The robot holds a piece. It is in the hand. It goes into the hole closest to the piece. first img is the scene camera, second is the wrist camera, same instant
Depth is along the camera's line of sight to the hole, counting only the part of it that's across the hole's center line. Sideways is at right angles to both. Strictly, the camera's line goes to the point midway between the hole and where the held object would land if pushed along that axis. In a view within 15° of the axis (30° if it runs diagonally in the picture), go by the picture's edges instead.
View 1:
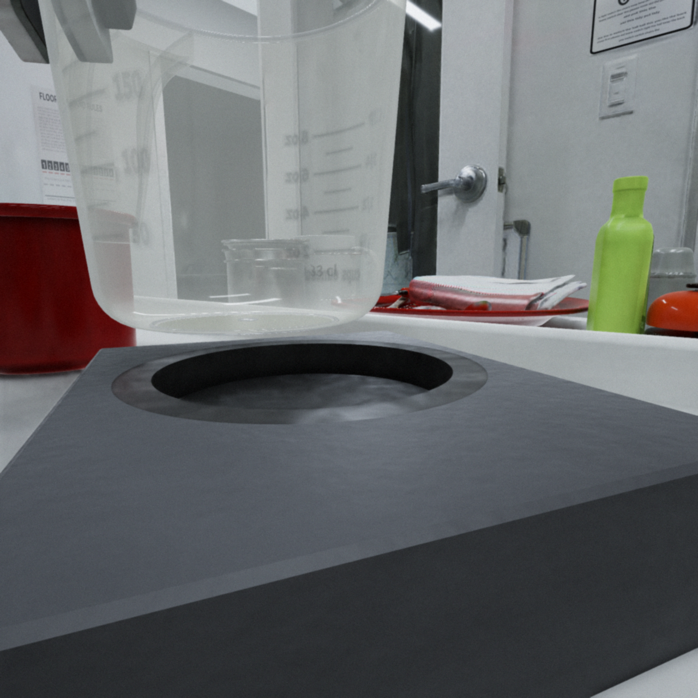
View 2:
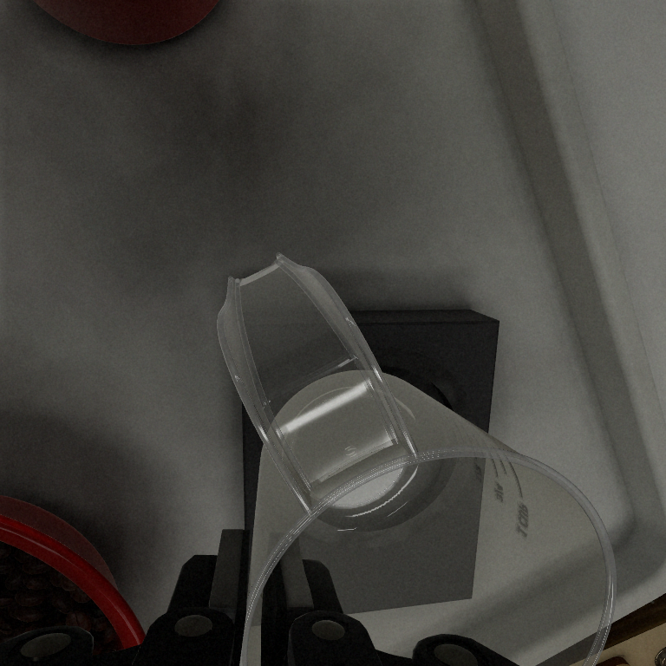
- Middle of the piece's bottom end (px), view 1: (248, 323)
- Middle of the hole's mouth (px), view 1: (306, 366)
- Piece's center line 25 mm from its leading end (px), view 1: (243, 222)
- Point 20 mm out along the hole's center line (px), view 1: (304, 287)
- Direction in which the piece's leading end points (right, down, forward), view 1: [0.01, 0.99, 0.16]
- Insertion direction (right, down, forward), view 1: [0.01, 0.99, 0.17]
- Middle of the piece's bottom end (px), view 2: (350, 450)
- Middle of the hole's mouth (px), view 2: (375, 452)
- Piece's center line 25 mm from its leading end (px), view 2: (367, 484)
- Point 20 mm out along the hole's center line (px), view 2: (389, 477)
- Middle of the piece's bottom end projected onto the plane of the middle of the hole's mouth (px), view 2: (344, 437)
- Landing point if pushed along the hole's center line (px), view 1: (250, 365)
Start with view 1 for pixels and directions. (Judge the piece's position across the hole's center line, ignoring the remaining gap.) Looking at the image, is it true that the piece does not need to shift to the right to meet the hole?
No
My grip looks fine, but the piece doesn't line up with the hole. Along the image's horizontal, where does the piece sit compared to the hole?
To the left of it.
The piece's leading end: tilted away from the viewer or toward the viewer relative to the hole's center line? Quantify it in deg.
1° toward
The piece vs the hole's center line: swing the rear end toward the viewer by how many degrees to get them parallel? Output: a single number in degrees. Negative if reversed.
1
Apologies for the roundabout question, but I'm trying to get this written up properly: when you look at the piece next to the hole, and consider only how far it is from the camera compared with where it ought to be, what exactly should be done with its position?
Move it closer to the camera
